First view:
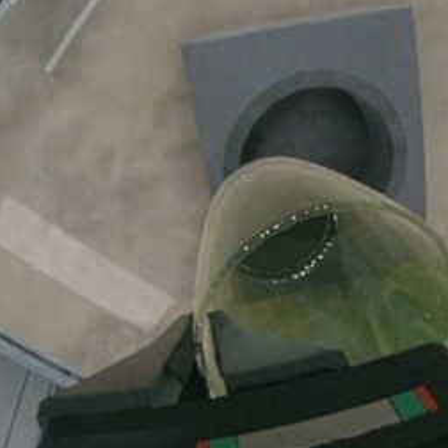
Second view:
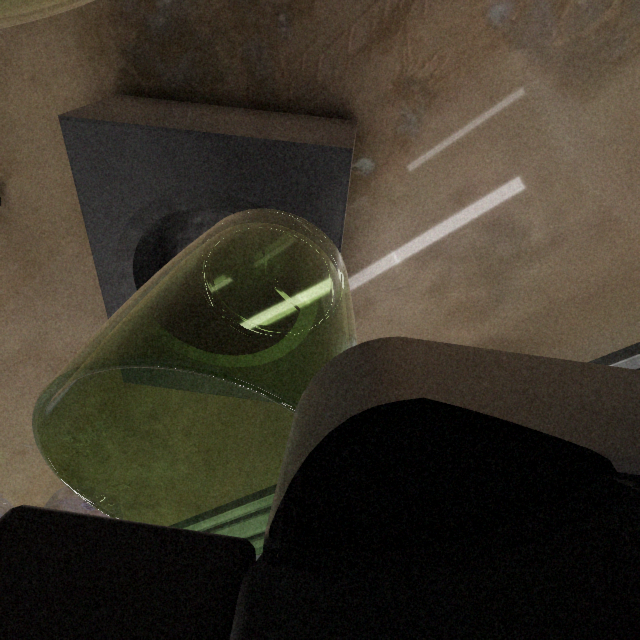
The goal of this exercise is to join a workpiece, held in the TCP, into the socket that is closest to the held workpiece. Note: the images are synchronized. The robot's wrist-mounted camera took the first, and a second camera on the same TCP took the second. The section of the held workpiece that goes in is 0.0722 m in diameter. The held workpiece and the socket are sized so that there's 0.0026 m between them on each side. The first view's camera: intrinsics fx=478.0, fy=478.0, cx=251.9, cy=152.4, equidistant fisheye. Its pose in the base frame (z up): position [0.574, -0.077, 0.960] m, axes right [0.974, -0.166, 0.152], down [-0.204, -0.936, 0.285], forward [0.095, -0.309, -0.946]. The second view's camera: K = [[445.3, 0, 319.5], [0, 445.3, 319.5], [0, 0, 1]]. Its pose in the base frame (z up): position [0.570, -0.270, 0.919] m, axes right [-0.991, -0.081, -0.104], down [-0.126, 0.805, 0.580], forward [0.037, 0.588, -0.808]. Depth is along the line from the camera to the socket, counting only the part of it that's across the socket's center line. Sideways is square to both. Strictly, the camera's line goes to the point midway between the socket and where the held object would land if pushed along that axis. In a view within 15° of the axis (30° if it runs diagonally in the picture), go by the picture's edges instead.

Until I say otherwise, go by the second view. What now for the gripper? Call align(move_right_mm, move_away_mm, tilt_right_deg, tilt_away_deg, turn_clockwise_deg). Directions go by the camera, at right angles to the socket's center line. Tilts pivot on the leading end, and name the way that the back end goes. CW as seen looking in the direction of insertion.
align(-19.2, 26.1, 0, -3, 0)
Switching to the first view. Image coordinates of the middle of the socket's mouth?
(320, 166)
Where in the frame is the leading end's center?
(274, 221)
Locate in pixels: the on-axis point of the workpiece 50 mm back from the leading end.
(302, 270)
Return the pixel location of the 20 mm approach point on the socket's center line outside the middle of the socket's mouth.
(332, 180)
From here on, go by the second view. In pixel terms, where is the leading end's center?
(273, 278)
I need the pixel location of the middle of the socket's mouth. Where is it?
(217, 289)
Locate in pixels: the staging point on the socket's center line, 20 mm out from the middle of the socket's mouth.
(203, 315)
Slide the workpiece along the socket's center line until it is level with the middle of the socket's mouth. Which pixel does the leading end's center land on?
(278, 264)
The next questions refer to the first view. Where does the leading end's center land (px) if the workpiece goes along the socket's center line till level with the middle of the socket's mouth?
(269, 211)
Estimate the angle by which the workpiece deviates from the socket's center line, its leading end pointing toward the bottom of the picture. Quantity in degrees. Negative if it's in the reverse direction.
3
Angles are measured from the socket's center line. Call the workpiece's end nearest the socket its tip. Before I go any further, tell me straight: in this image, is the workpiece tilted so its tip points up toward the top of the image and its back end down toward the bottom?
No
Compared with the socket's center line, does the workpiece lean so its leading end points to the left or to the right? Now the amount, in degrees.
left, 1 degree
